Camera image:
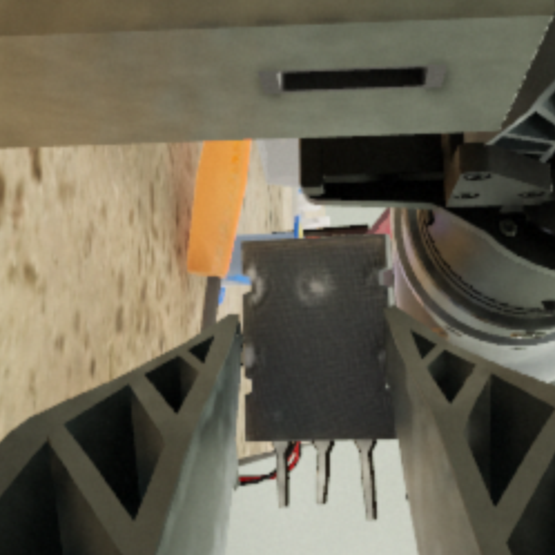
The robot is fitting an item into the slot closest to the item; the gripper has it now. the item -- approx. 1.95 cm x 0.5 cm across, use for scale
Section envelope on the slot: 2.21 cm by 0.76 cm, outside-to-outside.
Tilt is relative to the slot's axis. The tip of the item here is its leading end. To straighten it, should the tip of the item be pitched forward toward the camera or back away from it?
The tip should be pitched back away from the camera.
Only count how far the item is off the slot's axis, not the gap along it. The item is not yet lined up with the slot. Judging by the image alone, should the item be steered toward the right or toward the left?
Toward the right
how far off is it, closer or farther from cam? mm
closer, 6.6 mm
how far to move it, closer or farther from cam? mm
farther, 6.6 mm
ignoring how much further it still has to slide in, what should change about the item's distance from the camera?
make it farther
